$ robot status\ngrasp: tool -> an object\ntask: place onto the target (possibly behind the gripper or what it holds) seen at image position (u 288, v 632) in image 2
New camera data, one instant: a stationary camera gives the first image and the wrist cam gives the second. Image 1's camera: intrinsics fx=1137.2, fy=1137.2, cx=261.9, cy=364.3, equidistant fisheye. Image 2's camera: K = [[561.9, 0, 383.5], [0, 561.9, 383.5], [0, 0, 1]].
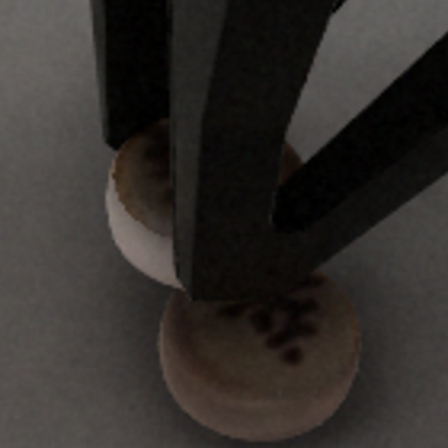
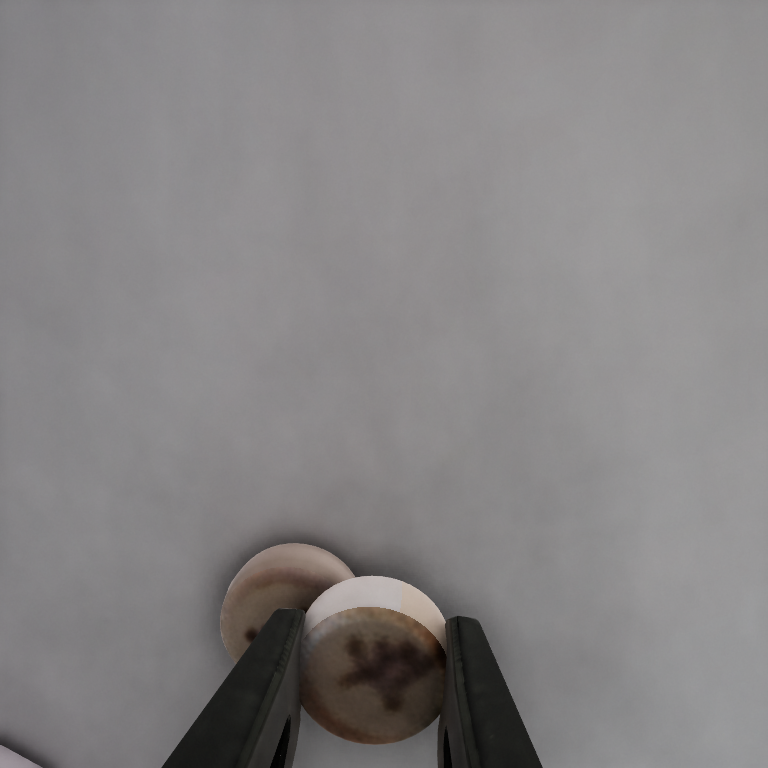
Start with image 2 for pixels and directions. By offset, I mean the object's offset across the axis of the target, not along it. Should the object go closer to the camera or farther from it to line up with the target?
Farther
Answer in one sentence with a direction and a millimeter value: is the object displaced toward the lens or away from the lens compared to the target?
It is displaced 4 mm toward the lens.
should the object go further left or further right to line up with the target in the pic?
further left
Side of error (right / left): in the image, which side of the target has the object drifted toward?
Right
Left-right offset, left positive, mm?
-15 mm
